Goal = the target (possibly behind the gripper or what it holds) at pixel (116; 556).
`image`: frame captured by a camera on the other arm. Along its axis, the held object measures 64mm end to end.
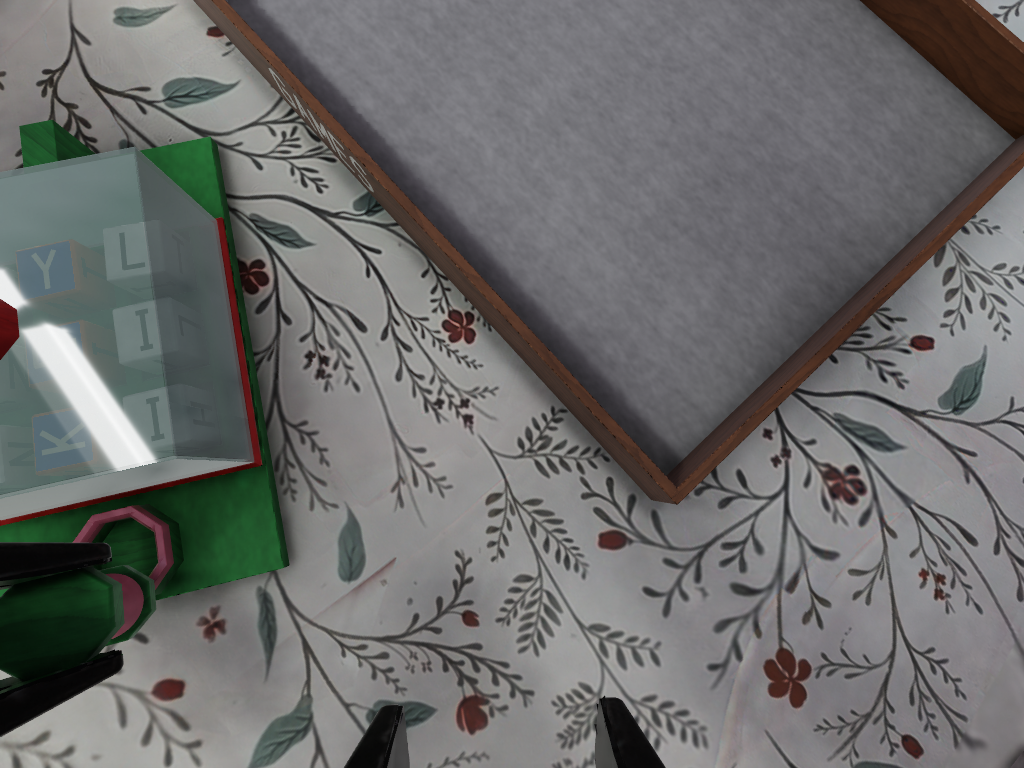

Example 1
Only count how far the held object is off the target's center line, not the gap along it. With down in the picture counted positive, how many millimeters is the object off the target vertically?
14.7 mm
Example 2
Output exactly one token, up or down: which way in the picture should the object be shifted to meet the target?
up
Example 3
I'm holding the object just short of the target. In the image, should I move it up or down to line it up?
up
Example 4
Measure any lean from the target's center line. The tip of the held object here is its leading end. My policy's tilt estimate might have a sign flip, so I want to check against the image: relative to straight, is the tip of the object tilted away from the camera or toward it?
The tip is tilted away from the camera.
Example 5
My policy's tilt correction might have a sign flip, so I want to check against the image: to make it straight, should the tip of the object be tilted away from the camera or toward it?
The tip should be tilted toward the camera.
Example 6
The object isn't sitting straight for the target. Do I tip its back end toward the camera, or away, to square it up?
Away
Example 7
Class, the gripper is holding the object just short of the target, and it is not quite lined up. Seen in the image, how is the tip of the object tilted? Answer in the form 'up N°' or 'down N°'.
down 2°
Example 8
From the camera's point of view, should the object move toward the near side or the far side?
Toward the far side.
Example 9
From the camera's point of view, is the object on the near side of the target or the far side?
The near side.
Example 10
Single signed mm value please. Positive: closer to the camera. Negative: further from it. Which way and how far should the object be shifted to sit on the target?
-4.9
